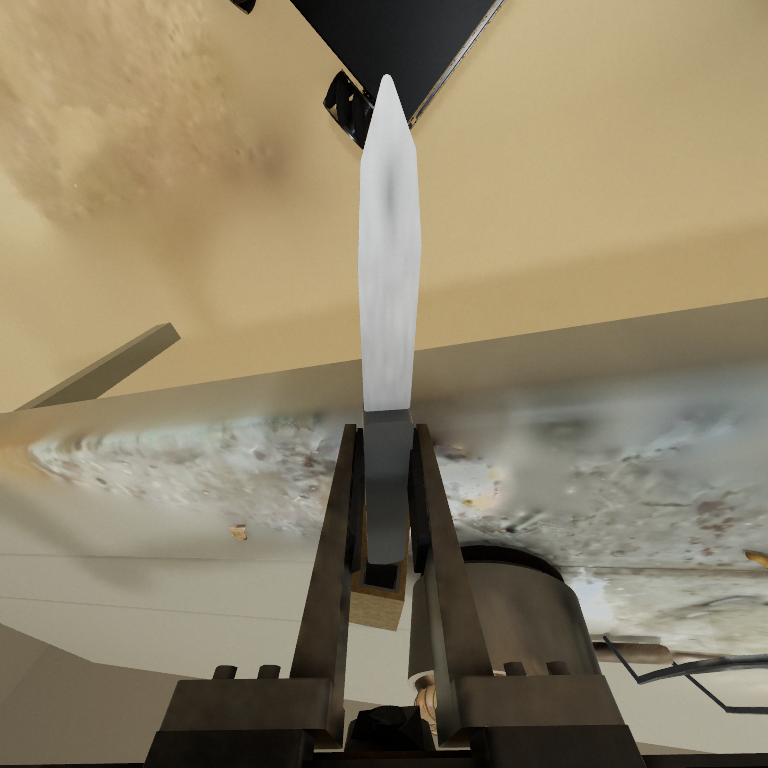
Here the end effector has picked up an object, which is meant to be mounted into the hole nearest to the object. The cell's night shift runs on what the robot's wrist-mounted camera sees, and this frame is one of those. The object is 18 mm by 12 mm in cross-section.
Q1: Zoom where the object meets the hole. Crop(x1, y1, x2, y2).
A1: crop(300, 460, 460, 620)
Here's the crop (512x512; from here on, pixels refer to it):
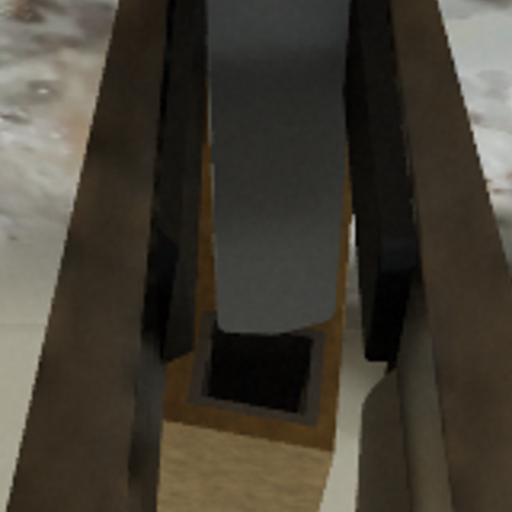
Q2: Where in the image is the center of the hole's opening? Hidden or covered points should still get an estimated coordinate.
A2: (258, 366)
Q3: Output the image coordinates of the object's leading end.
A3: (272, 294)
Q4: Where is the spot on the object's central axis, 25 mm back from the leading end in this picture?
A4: (273, 213)
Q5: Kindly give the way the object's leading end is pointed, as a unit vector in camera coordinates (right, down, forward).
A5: [0.00, 0.80, 0.60]
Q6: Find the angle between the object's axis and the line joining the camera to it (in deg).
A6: 25
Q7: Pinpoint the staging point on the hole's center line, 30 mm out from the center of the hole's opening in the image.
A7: (269, 287)
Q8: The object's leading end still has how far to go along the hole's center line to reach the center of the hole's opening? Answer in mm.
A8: 34 mm
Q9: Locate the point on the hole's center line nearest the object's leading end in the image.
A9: (270, 276)
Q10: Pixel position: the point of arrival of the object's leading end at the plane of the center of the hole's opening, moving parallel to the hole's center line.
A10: (259, 384)
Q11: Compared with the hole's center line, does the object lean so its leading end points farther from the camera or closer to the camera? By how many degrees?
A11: 1 degree farther
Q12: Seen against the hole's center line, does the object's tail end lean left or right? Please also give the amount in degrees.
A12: 4 degrees left
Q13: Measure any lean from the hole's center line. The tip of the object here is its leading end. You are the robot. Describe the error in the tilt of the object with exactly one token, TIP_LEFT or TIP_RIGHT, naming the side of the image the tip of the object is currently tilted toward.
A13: TIP_RIGHT
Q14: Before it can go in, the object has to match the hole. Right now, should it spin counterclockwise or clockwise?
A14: clockwise
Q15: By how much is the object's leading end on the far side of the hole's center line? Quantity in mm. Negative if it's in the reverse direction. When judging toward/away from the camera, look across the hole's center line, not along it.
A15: -3
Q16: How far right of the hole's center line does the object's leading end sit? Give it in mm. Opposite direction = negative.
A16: 1
